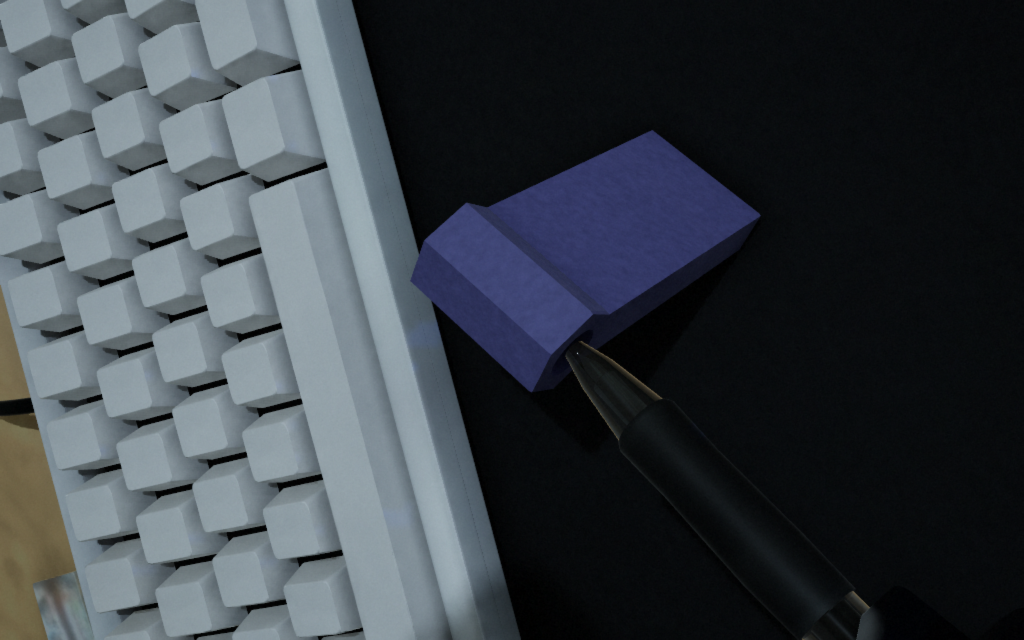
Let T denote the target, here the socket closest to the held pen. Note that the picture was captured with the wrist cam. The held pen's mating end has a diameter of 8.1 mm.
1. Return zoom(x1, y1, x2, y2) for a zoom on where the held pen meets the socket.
zoom(490, 270, 700, 480)
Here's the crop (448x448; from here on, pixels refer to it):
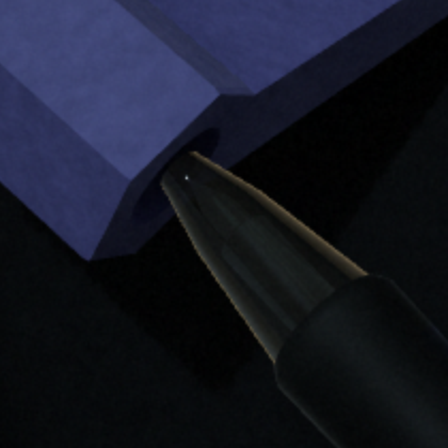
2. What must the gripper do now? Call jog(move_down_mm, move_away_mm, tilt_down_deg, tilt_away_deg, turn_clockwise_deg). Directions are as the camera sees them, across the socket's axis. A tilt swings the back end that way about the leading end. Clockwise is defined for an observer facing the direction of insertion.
jog(0.6, 4.8, -4, 9, 0)
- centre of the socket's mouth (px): [175, 176]
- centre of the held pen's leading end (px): [179, 169]
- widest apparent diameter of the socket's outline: 130 px
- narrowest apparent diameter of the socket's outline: 32 px
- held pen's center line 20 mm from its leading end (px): [357, 353]
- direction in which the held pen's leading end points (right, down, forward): [-0.61, -0.65, 0.45]
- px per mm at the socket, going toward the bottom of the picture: 12.8
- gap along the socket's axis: 1 mm
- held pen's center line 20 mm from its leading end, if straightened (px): [377, 346]
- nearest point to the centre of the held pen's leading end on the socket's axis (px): [185, 185]
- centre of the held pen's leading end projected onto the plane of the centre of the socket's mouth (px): [169, 160]
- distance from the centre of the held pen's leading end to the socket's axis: 5 mm
